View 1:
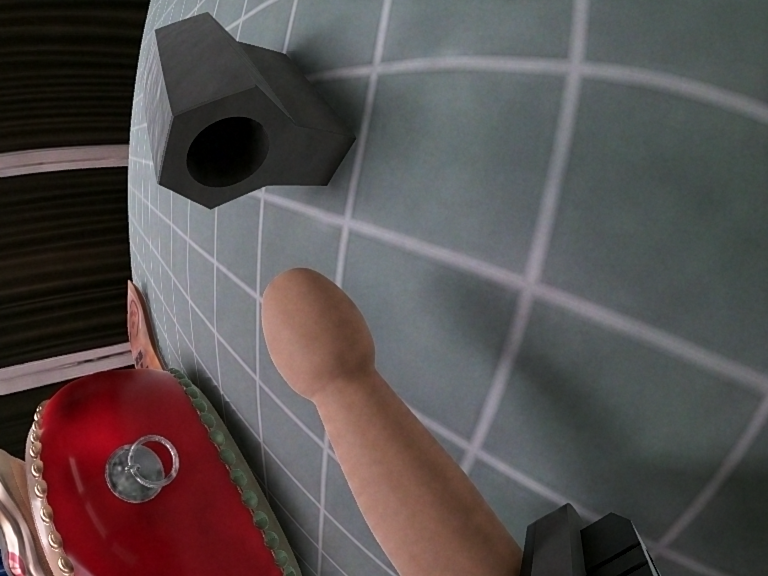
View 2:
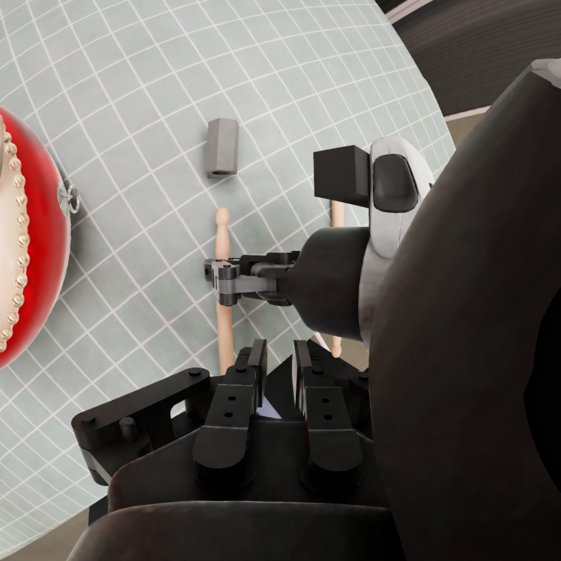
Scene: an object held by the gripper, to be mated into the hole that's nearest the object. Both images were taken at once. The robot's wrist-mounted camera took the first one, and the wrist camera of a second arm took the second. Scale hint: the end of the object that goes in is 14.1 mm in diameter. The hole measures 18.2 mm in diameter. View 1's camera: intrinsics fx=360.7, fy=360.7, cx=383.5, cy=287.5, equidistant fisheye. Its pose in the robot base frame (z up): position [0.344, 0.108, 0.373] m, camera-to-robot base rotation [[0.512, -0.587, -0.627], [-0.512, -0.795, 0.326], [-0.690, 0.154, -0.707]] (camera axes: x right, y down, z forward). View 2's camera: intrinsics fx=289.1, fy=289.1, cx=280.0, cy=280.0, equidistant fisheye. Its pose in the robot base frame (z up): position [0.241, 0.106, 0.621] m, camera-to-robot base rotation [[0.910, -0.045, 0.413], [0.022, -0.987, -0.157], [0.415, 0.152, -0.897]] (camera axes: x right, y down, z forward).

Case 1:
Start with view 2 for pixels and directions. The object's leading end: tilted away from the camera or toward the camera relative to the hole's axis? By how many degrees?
0°
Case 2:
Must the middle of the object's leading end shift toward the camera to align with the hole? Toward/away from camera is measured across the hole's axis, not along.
no
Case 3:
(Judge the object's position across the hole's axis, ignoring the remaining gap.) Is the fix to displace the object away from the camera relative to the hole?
Yes
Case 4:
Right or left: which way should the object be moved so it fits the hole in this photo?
left
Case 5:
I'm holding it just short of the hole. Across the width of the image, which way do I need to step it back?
To the left.
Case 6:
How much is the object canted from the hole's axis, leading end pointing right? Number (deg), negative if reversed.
-1
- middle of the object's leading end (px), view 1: (285, 278)
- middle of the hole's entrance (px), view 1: (228, 154)
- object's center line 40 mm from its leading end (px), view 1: (432, 523)
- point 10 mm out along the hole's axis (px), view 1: (242, 184)
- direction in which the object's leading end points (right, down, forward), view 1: [-0.52, -0.78, 0.33]
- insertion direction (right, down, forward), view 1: [-0.51, -0.79, 0.33]
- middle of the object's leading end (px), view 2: (222, 206)
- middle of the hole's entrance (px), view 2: (221, 173)
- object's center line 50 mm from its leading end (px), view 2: (222, 258)
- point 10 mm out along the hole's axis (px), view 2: (220, 183)
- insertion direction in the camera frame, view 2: [0.02, -0.99, -0.16]
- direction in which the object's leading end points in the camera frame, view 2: [0.01, -0.99, -0.17]
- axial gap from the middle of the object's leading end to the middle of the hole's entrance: 33.8 mm
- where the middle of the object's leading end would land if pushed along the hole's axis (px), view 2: (223, 172)
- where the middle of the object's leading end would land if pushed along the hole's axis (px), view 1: (223, 146)
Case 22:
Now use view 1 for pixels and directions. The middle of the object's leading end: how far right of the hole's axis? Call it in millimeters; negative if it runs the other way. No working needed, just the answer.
-0.3
